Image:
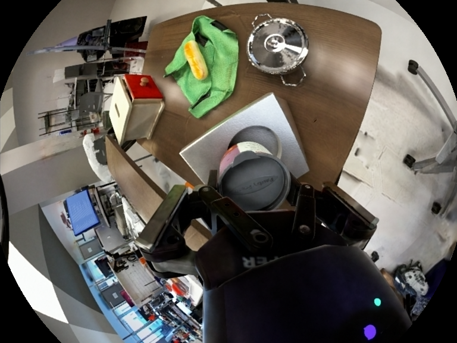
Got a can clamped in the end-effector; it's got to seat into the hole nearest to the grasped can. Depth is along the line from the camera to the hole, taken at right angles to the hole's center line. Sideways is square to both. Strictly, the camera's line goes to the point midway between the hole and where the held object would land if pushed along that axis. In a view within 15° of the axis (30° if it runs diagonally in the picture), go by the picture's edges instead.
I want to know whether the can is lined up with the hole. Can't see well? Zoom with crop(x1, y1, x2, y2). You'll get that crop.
crop(170, 90, 310, 230)
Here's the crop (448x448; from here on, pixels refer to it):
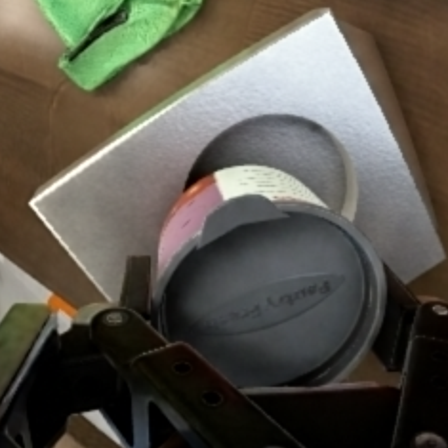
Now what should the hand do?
Move the can 16 mm right and 8 mm towards the camera. Then guide it straight in.
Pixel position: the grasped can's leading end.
(244, 247)
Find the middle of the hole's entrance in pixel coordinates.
(273, 204)
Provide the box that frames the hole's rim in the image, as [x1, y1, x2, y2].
[182, 113, 357, 284]
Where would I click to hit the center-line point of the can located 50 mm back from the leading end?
(271, 318)
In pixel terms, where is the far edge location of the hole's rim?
(309, 274)
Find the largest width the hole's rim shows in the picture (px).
181 px
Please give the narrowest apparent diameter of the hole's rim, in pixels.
165 px
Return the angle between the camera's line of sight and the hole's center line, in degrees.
23°
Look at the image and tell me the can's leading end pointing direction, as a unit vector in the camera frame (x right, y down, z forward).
[-0.05, -0.41, 0.91]
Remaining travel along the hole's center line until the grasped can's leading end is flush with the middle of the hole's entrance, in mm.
3 mm
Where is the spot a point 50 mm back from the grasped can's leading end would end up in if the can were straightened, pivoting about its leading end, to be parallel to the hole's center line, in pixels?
(275, 319)
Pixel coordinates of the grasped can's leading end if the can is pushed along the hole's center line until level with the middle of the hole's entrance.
(243, 244)
